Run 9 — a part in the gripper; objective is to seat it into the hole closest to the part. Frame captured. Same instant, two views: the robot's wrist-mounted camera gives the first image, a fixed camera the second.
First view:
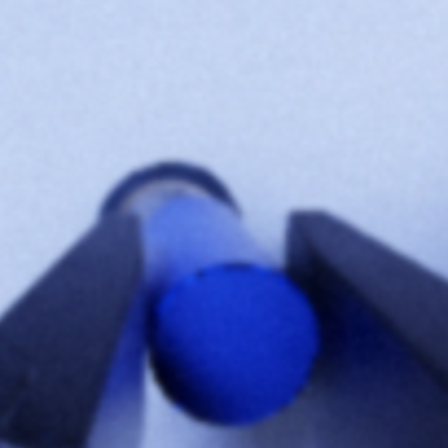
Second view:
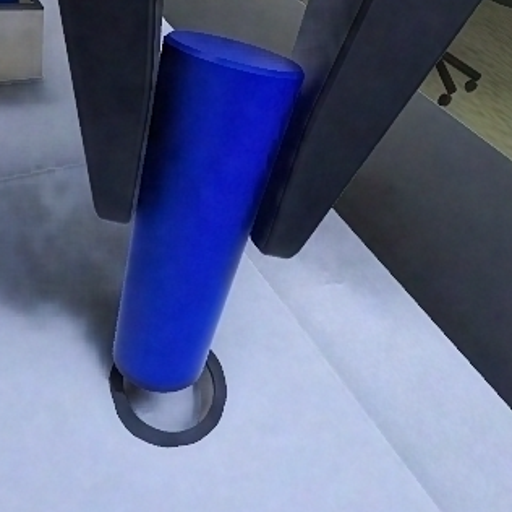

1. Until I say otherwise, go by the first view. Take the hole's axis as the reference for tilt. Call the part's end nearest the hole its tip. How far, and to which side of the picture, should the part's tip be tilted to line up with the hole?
6° to the right

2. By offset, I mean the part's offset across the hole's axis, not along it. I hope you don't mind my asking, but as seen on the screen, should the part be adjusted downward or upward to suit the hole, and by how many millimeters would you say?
Upward, 2.6 mm

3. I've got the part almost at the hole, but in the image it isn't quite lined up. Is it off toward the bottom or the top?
bottom

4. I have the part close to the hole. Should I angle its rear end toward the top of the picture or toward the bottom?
Top

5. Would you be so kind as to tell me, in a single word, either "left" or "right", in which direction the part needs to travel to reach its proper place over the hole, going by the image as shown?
left

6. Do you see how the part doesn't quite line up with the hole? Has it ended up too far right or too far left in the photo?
It's ended up too far right.
